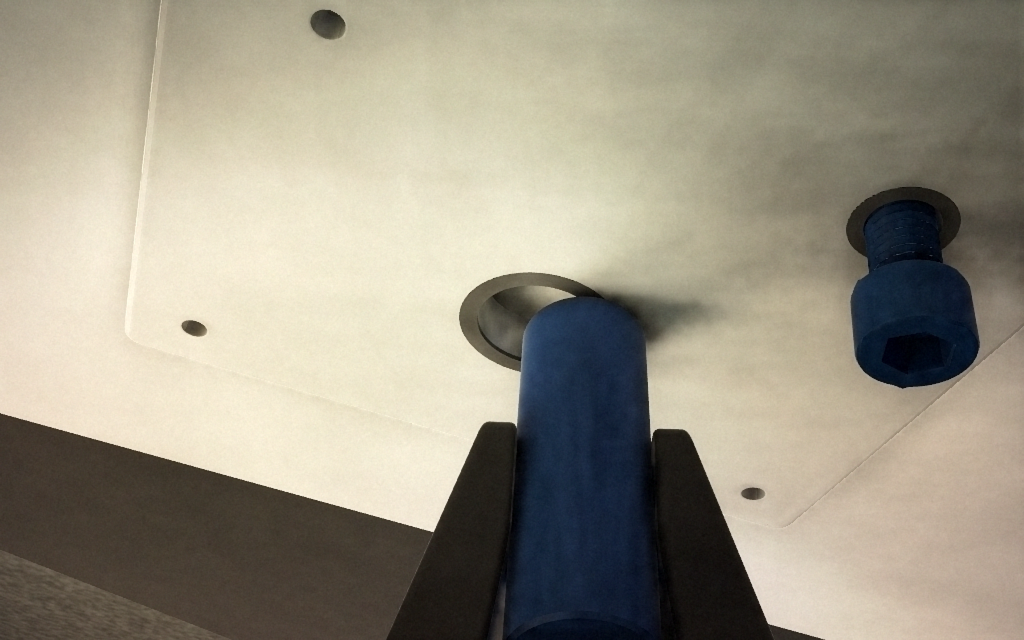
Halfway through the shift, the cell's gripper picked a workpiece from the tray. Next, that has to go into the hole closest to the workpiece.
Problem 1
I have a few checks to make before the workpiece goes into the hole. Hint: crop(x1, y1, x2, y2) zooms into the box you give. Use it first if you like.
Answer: crop(370, 110, 900, 640)
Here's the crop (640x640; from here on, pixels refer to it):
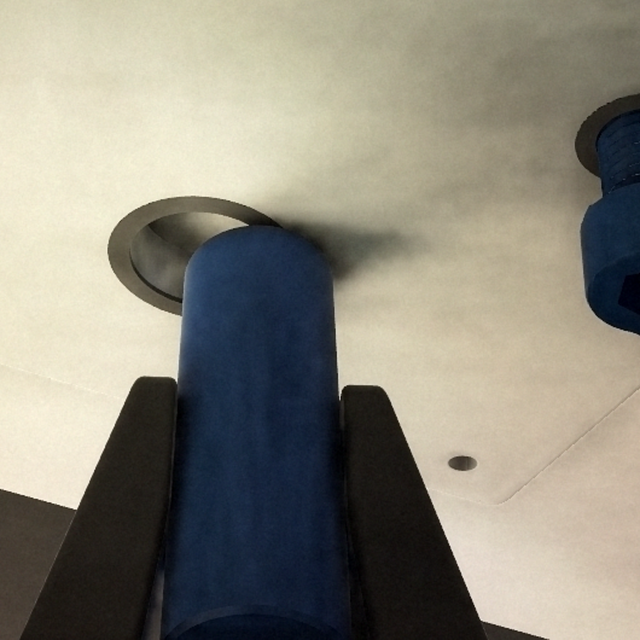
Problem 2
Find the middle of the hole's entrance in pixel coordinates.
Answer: (204, 261)
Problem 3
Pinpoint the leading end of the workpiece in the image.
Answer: (258, 279)
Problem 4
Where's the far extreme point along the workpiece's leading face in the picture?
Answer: (251, 332)
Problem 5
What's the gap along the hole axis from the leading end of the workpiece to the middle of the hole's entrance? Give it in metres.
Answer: 0.0026 m
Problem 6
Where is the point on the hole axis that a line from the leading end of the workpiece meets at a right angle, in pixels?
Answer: (201, 279)
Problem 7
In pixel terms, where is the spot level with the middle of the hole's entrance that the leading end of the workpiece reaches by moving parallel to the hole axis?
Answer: (260, 261)
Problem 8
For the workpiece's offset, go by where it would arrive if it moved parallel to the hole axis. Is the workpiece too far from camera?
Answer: No
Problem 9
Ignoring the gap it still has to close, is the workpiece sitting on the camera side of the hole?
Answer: Yes
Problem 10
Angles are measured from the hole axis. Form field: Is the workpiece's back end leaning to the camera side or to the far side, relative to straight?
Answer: The back end leans 10° to the camera side.
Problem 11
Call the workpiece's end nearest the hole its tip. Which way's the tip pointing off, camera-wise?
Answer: Away from the camera.
